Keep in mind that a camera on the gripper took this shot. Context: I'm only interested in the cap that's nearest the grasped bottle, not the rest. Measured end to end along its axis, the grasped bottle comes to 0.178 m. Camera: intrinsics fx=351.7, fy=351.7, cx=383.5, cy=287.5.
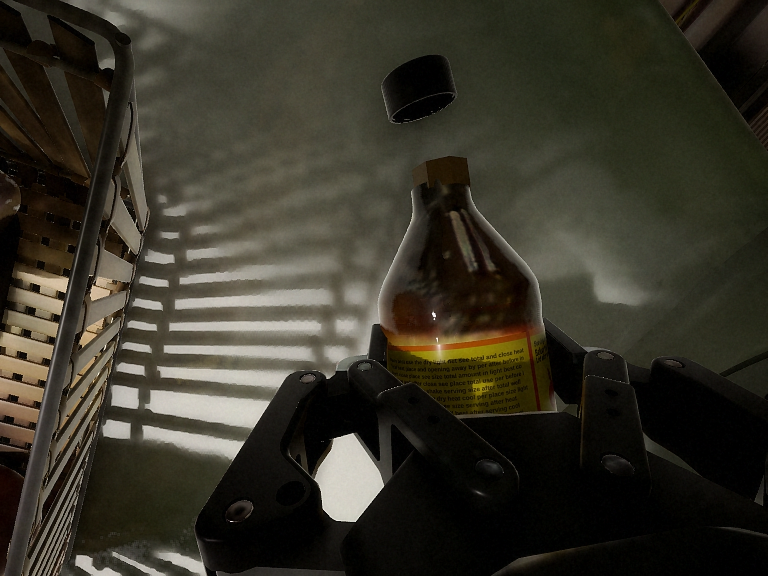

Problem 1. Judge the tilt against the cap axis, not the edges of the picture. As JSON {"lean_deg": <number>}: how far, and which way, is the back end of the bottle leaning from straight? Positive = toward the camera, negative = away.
{"lean_deg": 12}
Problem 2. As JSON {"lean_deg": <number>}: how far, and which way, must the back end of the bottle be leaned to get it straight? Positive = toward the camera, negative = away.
{"lean_deg": -12}
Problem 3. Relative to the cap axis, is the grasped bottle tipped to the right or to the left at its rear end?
left
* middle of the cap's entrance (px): (422, 108)
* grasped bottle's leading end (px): (439, 167)
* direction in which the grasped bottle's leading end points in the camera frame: [-0.14, -0.99, 0.03]
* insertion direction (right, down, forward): [-0.28, -0.95, -0.15]
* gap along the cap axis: 25.9 mm
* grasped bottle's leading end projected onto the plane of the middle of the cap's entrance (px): (424, 108)
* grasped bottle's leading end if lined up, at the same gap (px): (438, 167)
